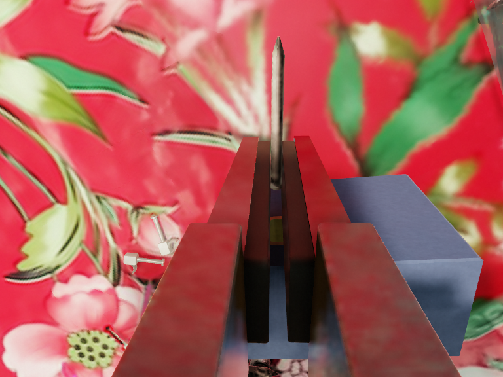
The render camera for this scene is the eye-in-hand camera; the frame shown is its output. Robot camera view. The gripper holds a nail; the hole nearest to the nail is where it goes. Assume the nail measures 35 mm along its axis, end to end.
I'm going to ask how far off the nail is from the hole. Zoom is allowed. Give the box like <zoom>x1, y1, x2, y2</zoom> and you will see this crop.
<zoom>200, 0, 460, 260</zoom>
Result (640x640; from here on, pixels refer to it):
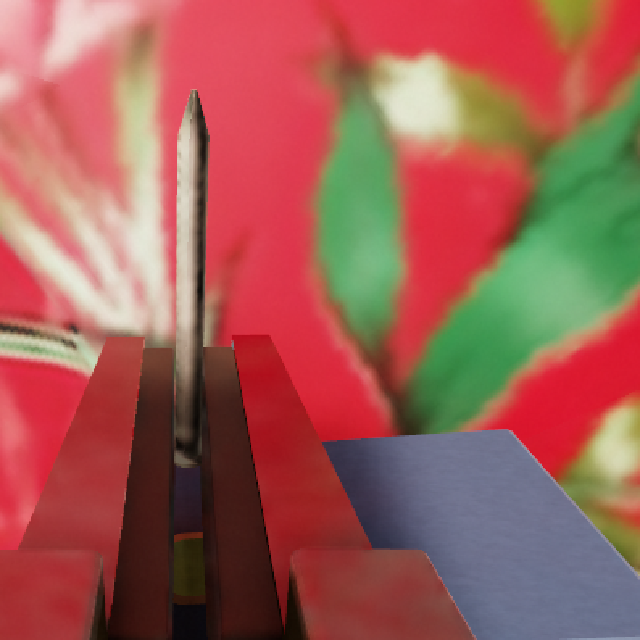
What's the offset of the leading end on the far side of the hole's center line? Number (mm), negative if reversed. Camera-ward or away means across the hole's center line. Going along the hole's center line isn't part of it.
8.3
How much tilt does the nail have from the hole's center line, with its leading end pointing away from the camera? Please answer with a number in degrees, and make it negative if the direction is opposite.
6
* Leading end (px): [187, 456]
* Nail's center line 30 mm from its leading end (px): [193, 150]
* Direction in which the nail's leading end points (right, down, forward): [0.02, 0.84, 0.54]
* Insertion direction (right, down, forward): [0.10, 0.89, 0.44]
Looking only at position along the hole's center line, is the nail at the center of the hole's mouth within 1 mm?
No
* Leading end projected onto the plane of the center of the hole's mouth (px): [192, 522]
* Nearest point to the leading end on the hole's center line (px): [192, 494]
